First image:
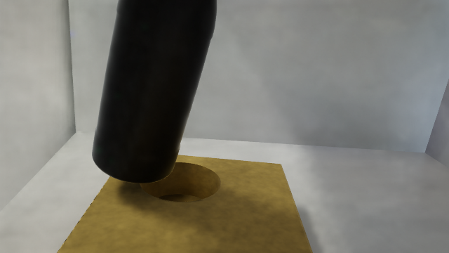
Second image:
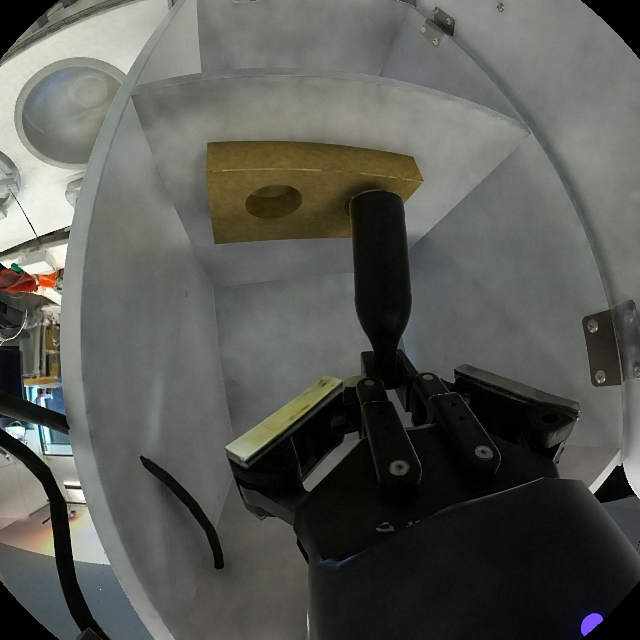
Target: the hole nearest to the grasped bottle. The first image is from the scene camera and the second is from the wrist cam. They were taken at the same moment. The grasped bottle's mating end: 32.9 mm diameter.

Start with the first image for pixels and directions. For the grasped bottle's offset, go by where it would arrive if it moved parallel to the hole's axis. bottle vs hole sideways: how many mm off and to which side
19.7 mm, left

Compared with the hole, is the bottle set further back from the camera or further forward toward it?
Further forward

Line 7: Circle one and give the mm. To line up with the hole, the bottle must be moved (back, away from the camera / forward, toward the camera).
Back, away from the camera, 3.1 mm

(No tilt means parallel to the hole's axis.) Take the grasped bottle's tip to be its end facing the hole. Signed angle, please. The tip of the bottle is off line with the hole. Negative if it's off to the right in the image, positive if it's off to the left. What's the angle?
11°

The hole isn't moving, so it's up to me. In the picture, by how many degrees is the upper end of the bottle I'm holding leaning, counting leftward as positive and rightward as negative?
-11°

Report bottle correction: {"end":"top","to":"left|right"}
{"end":"top","to":"left"}

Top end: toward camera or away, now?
toward

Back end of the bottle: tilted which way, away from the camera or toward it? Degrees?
Toward the camera, 6°

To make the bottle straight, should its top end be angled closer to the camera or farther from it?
It should be angled farther from the camera.
